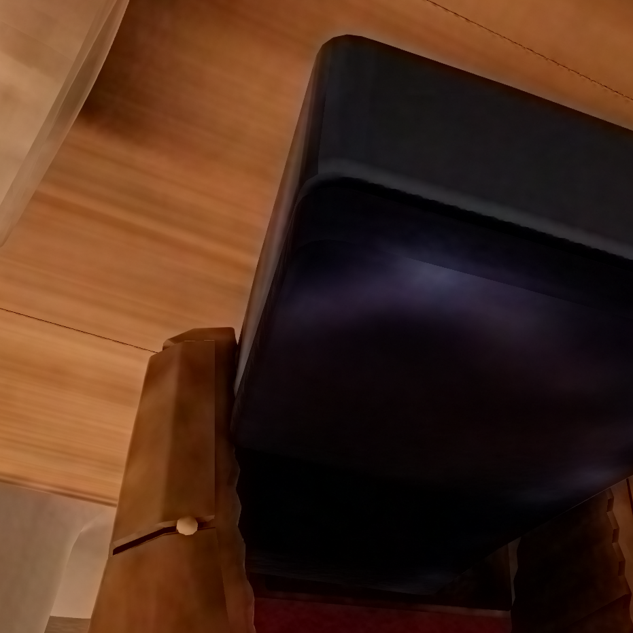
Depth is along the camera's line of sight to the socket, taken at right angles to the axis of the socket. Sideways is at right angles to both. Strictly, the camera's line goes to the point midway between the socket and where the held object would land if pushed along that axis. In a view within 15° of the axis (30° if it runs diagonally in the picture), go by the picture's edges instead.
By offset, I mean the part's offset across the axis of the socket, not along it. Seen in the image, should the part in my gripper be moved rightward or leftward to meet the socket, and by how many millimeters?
Rightward, 17.6 mm

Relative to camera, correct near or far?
Far

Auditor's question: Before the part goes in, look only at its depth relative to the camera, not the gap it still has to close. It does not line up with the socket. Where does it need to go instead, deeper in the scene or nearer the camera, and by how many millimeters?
Deeper in the scene, 7.1 mm

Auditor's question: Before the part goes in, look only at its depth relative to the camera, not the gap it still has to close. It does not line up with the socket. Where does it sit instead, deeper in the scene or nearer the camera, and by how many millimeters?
Nearer the camera, 7.1 mm

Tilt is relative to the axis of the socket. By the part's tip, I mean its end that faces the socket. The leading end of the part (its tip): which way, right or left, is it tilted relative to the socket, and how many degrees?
Left, 8.8°

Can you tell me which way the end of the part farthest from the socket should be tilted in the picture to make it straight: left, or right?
Left

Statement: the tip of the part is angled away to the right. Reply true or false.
false

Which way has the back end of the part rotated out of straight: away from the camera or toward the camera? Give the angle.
Toward the camera, 3.0°

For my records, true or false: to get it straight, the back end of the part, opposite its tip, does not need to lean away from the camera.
False

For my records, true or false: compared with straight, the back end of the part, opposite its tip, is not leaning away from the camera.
True
